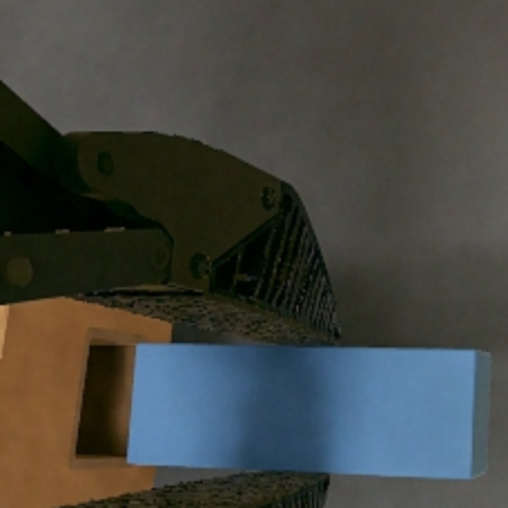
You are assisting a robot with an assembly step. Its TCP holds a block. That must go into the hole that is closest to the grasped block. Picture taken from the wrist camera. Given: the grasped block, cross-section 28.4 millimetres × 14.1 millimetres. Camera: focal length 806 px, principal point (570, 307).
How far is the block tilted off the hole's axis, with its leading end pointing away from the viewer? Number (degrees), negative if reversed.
-12

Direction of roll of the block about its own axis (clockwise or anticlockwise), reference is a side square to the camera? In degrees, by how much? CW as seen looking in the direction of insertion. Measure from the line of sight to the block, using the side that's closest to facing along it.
2 degrees anticlockwise

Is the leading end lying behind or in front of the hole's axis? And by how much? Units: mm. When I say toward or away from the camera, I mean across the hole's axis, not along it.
5.0 mm in front

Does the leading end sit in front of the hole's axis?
Yes

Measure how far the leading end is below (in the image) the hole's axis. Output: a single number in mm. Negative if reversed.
0.7

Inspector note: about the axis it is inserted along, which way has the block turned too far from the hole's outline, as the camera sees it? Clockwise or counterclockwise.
counterclockwise

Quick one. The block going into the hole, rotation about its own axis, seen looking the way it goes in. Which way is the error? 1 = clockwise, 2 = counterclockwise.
2
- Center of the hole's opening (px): (110, 398)
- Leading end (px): (150, 402)
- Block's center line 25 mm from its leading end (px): (244, 405)
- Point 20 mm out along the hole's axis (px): (168, 400)

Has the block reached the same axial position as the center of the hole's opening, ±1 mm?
No
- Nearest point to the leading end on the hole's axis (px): (167, 400)
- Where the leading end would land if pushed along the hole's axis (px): (92, 401)
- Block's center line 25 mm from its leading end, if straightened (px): (229, 405)
